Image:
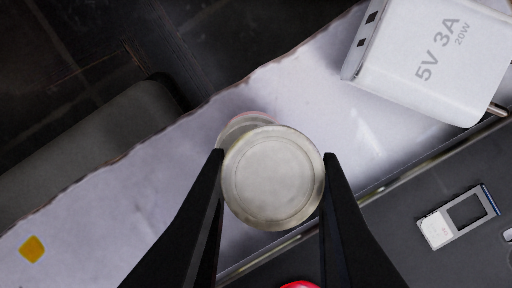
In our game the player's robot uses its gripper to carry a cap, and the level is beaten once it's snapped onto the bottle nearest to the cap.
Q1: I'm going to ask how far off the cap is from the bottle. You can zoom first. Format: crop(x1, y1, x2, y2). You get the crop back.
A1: crop(170, 68, 390, 288)
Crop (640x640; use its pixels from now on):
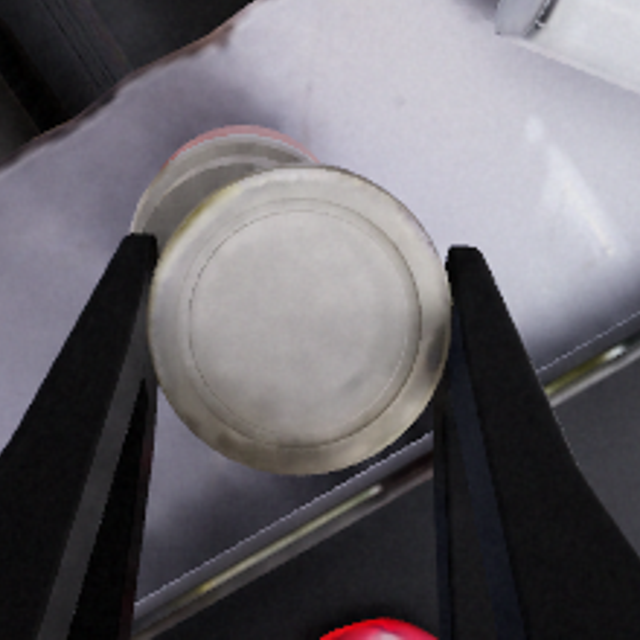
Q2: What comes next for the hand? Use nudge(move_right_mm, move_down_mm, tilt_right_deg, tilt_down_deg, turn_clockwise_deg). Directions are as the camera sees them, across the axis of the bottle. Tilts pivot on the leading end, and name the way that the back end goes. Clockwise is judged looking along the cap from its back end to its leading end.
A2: nudge(-6.6, -3.2, 3, 5, 0)
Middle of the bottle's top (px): (240, 270)
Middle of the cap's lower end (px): (299, 306)
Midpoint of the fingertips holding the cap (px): (300, 267)
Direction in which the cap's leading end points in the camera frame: [0.06, -0.10, 0.99]
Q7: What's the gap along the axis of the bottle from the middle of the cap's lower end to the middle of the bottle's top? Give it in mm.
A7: Unclear from nearly end-on: roughly 1 to 15 mm. A side view would help.
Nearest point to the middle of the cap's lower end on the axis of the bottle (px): (240, 278)
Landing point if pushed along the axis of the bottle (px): (298, 298)
